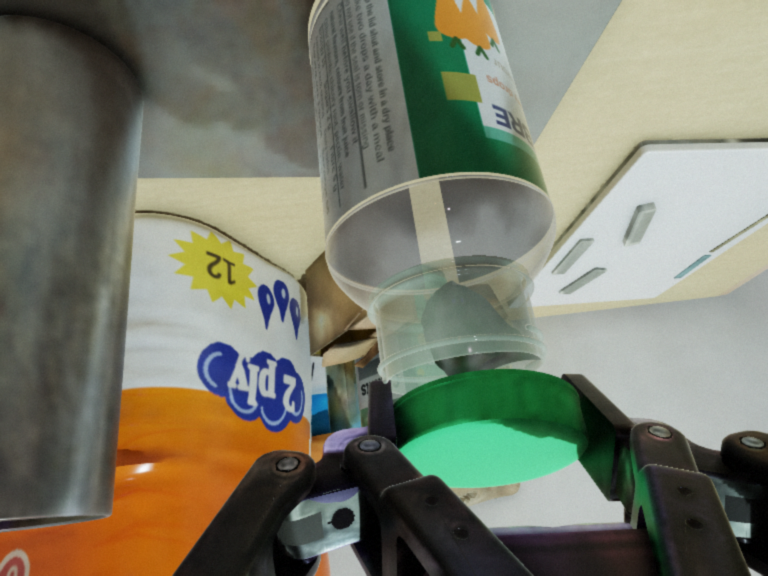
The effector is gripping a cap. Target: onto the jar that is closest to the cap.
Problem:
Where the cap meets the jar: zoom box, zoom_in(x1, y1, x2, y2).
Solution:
zoom_in(330, 216, 690, 576)
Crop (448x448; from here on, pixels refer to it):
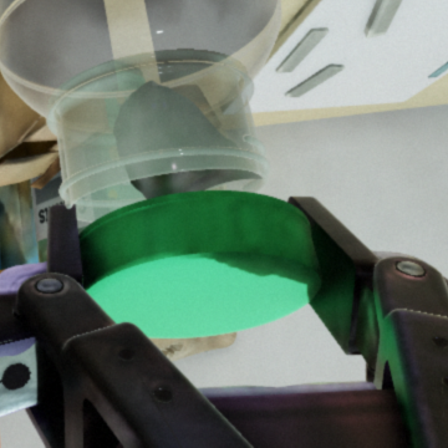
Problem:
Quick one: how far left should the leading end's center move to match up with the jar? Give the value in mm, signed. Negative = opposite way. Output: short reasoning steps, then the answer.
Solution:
Leading end at [188, 248], jar at [165, 199]
Gap along the axis ≈ 12.5 mm
Pushed straight on, it lands at [179, 200]
Its miss has a component of 12.9 px right
Scale that way ≈ 3.9 px/mm
Offset = 12.9 / 3.9 = 3.3 mm
So: 3.3
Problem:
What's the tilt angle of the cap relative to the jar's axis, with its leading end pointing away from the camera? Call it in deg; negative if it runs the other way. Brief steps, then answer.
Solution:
If it were straight, the cap would be seen about 82° from end-on
It's seen about 67° from end-on
Its tail end leans 82 - 67 = 15° towards the camera, so its leading end points away from the camera
So: 15
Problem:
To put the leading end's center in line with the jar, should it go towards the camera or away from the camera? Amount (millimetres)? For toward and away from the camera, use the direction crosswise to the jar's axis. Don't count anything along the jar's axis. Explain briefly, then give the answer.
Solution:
Leading end at [188, 248], jar at [165, 199]
Gap along the axis ≈ 12.5 mm
Pushed straight on, it lands at [179, 200]
Its miss has a component of 2.6 px away from the camera
Scale that way ≈ 0.86 px/mm
Offset = 2.6 / 0.86 = 3.0 mm
So: Towards, 3.0 mm
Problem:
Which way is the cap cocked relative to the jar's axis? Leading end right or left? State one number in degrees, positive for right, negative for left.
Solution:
2
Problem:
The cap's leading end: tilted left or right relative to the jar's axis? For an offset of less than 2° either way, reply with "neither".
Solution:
neither
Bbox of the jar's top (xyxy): [65, 167, 268, 223]
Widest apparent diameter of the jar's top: 206 px
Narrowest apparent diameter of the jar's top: 46 px
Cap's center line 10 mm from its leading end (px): [195, 287]
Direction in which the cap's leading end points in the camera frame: [-0.04, -0.78, 0.62]
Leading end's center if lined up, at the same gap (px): [175, 248]
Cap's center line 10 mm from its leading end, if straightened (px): [196, 289]
